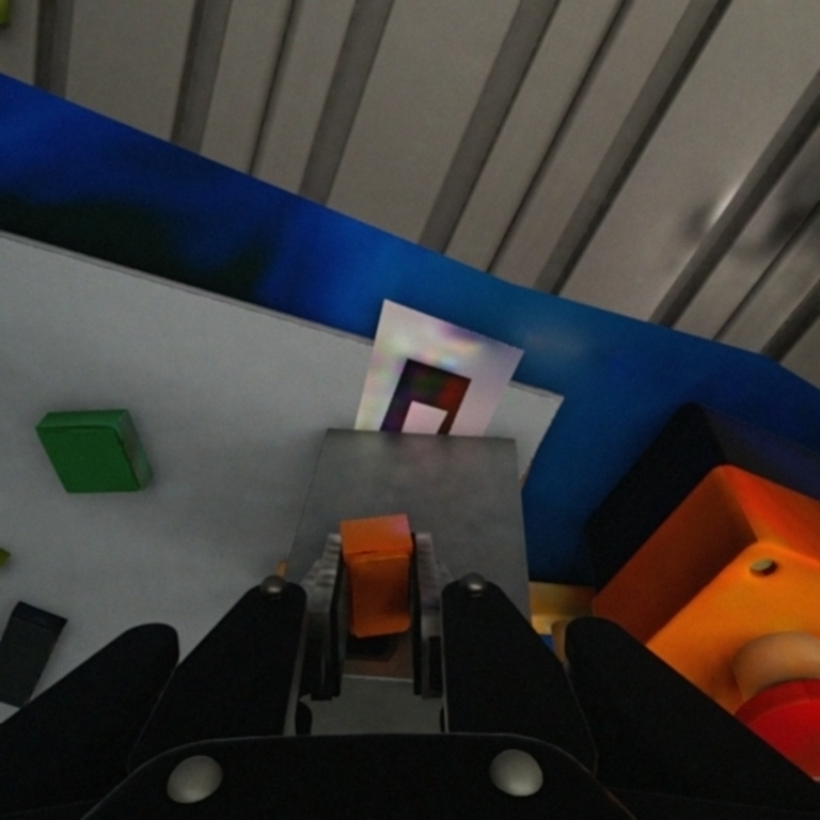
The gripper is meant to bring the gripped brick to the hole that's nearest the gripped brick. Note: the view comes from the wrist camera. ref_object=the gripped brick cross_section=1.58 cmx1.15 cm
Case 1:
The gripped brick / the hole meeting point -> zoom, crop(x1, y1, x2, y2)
crop(230, 440, 500, 710)
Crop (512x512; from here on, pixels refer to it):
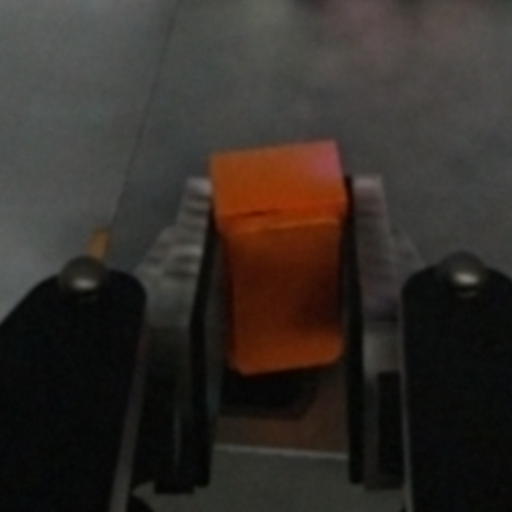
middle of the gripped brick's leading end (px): (283, 337)
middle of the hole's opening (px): (229, 351)
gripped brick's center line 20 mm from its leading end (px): (280, 244)
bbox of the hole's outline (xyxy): [141, 298, 310, 409]
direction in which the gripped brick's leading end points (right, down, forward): [-0.01, 0.78, 0.62]
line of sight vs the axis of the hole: 38°
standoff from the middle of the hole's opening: 3 mm
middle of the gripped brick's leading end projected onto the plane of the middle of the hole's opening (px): (283, 351)
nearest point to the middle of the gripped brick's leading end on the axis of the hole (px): (228, 337)

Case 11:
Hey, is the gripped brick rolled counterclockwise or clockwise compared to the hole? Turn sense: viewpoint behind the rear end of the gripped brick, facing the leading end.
counterclockwise

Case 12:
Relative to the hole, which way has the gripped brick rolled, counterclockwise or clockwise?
counterclockwise

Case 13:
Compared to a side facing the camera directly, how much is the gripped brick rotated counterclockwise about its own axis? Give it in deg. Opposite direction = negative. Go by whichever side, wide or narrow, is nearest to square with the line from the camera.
6

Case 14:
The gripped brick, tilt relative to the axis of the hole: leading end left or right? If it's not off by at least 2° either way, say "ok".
ok

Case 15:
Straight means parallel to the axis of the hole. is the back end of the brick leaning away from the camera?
no

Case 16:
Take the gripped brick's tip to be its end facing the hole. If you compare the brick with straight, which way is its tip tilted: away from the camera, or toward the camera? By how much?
Away from the camera, 4 degrees

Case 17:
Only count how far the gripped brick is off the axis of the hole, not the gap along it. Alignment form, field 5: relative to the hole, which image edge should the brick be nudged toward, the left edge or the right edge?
Left edge

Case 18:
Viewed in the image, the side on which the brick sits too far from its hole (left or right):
Right
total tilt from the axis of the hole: 4°
